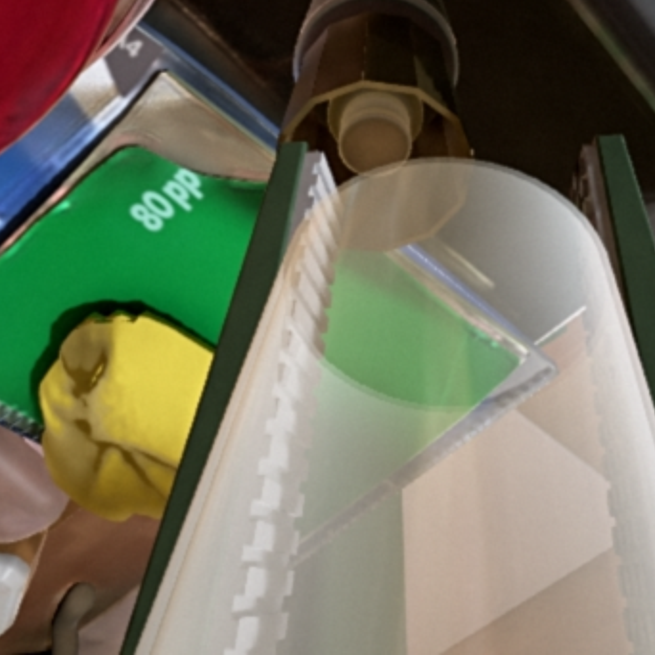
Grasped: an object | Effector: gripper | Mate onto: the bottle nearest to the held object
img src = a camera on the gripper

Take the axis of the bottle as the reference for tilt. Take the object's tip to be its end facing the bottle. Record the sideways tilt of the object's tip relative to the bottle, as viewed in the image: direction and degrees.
Right, 7°
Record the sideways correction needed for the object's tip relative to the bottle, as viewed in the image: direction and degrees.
Left, 7°
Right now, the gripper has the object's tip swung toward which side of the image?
Right
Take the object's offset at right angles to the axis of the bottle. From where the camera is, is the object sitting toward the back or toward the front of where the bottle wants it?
front
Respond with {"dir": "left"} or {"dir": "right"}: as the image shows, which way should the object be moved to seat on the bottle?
{"dir": "left"}
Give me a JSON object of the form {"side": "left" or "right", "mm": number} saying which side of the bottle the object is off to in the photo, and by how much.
{"side": "right", "mm": 11}
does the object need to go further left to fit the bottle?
yes
